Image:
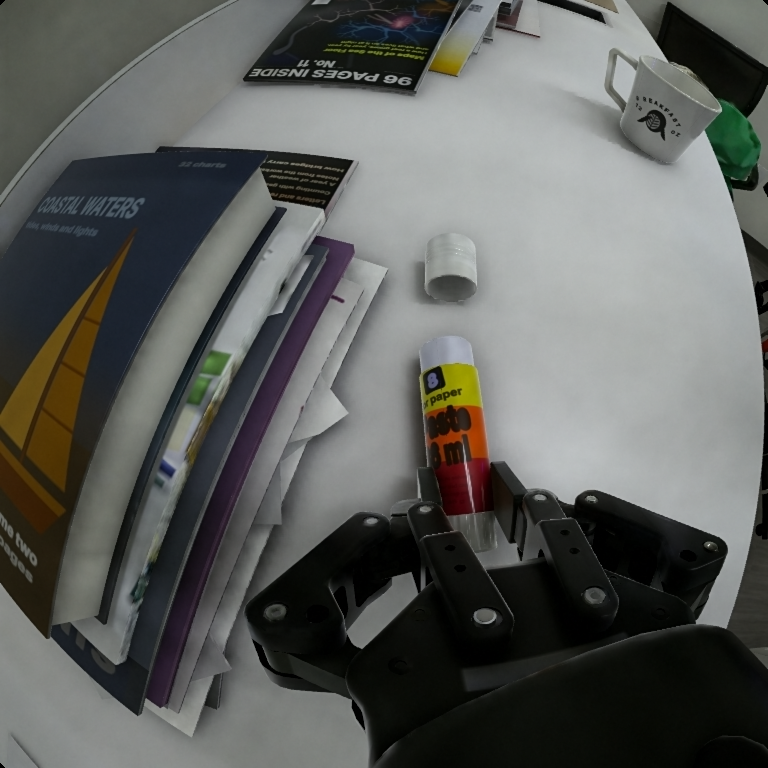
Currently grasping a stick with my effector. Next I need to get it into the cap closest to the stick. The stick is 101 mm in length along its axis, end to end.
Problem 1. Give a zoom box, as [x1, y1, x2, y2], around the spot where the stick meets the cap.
[290, 240, 600, 550]
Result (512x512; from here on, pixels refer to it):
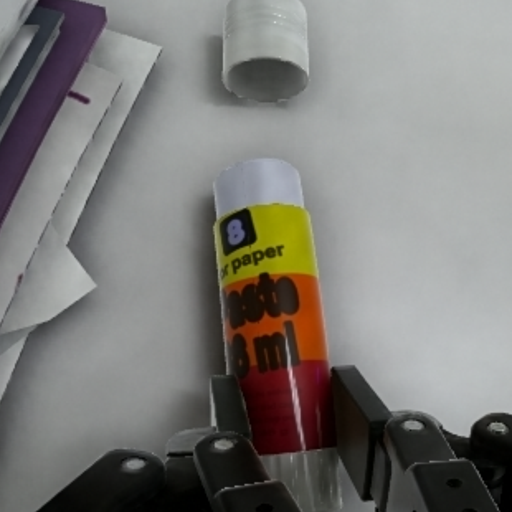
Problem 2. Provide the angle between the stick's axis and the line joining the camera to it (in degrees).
65
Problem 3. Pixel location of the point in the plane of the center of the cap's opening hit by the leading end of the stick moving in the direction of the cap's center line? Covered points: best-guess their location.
[256, 81]
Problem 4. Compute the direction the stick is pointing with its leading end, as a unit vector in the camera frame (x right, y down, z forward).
[-0.06, -0.94, 0.33]
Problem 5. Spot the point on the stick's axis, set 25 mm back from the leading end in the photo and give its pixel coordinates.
[265, 250]
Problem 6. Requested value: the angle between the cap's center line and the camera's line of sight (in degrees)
58
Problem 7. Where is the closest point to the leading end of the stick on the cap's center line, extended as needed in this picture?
[265, 174]
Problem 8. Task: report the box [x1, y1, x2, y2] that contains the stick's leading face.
[216, 156, 294, 190]
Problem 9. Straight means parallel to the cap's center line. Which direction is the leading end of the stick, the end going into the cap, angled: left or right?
left
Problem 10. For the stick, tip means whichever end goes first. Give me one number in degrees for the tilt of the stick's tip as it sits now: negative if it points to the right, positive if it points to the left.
+8°
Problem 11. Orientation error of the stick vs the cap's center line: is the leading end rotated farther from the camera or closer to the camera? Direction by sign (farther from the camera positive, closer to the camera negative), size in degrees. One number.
1
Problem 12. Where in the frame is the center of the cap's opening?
[265, 80]
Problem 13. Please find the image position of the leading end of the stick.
[255, 174]
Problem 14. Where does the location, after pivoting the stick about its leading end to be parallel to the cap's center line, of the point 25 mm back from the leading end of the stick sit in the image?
[253, 251]
